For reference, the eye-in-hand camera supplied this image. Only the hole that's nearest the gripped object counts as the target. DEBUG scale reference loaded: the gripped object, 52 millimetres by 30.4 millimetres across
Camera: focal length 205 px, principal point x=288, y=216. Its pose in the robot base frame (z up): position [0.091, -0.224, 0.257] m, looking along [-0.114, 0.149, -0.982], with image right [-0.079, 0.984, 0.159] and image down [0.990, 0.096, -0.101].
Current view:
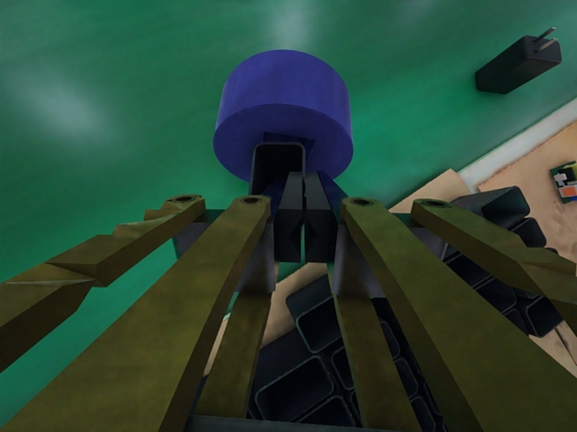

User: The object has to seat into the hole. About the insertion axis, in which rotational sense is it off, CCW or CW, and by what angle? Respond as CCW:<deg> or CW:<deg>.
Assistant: CCW:12
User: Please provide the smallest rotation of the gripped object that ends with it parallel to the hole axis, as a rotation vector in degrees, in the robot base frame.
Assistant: [0, -1, 0]
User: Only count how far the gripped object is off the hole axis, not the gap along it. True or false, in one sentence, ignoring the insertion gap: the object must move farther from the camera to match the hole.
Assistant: True, it must move farther from the camera.
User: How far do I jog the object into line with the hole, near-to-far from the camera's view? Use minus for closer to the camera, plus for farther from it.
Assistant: +3.2 mm
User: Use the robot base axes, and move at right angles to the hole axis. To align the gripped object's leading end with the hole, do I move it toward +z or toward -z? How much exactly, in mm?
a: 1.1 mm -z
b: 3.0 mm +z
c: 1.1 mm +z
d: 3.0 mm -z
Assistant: d
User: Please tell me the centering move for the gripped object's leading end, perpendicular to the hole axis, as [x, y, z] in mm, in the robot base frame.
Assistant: [0.7, 0.6, -3.0]
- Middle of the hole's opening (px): x=283, y=160
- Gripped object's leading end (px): x=282, y=165
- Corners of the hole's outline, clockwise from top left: x=263, y=131, x=315, y=139, x=297, y=180, x=259, y=176
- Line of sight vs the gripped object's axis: 58°
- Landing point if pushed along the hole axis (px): x=283, y=158
